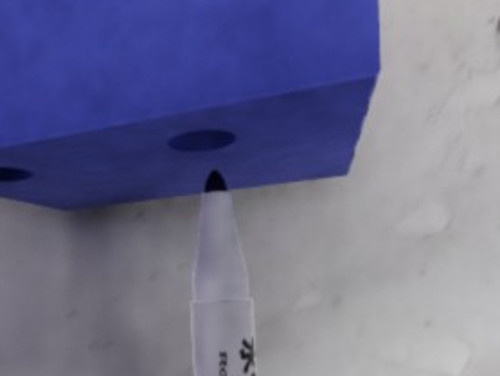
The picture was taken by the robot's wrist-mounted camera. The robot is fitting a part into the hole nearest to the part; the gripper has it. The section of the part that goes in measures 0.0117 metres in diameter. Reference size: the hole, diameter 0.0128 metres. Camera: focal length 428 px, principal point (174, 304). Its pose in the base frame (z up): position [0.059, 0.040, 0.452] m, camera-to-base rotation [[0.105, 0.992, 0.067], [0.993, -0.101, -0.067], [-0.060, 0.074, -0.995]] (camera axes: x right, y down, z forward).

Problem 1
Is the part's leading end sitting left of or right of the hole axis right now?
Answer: right

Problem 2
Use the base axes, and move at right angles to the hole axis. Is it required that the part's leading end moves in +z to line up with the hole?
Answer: yes

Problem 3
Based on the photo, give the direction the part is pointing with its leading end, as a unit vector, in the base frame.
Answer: [-1.00, 0.05, -0.03]

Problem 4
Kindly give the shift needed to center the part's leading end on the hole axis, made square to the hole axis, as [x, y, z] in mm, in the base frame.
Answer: [-0.1, -2.5, 8.9]

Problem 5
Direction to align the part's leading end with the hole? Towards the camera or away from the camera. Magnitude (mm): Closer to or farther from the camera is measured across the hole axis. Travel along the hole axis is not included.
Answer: 9.0 mm towards

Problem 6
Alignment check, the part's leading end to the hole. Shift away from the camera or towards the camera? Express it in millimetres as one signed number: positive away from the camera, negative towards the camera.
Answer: -9.0

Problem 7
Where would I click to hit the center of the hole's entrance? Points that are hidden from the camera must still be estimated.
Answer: (201, 141)

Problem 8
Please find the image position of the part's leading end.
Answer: (214, 169)

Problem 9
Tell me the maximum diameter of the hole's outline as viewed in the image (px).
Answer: 70

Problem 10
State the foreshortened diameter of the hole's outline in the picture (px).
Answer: 21

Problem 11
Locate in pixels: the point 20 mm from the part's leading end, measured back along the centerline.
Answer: (219, 266)

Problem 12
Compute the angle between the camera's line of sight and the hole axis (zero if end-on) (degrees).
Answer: 74

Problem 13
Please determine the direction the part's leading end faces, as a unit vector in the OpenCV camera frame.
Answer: [-0.06, -1.00, -0.04]

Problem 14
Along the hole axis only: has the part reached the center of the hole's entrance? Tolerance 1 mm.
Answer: no

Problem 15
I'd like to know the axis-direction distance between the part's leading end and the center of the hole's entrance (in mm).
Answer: 3.2

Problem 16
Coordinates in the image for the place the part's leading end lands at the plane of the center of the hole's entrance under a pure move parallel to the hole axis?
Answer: (213, 153)

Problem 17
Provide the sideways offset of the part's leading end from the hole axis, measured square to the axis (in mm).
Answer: 9.3
